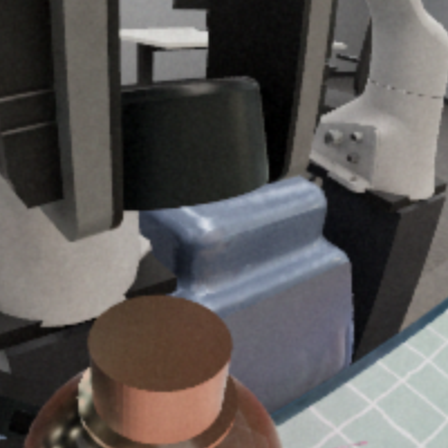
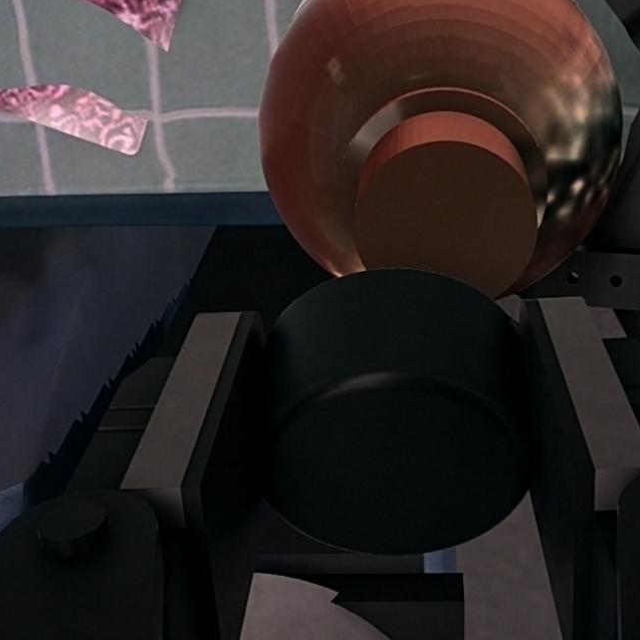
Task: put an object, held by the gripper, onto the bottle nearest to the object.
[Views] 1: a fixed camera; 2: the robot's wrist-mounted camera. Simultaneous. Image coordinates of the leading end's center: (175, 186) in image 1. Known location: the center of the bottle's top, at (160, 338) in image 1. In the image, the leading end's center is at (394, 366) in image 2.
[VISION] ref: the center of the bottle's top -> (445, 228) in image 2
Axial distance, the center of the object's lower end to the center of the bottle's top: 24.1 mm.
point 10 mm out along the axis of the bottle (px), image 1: (162, 291)
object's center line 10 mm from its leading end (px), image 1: (167, 125)
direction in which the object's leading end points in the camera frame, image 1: [0.13, 0.94, 0.32]
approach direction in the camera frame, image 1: [-0.02, 0.85, 0.52]
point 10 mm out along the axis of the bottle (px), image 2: (447, 258)
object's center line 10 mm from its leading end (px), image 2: (394, 431)
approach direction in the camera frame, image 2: [0.02, -0.40, 0.92]
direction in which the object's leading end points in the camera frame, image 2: [-0.01, -0.62, 0.78]
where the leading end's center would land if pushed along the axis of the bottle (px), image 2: (397, 279)
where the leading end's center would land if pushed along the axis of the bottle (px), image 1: (169, 303)
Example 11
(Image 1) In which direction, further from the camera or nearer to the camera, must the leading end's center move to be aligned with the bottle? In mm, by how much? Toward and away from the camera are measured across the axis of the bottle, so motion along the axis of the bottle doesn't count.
10.0 mm nearer
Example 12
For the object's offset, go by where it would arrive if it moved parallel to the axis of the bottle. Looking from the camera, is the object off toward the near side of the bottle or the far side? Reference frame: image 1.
Far side
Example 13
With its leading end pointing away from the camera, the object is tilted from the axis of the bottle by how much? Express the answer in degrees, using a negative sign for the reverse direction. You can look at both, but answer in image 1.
-12.0
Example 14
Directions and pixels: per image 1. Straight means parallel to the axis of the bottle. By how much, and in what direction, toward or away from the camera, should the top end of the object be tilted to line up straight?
12.0° toward the camera
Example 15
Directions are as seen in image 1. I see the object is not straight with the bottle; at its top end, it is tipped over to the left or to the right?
It is tipped to the left.
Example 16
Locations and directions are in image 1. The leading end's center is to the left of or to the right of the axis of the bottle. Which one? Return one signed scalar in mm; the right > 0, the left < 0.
1.3
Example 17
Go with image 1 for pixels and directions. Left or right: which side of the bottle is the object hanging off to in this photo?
right
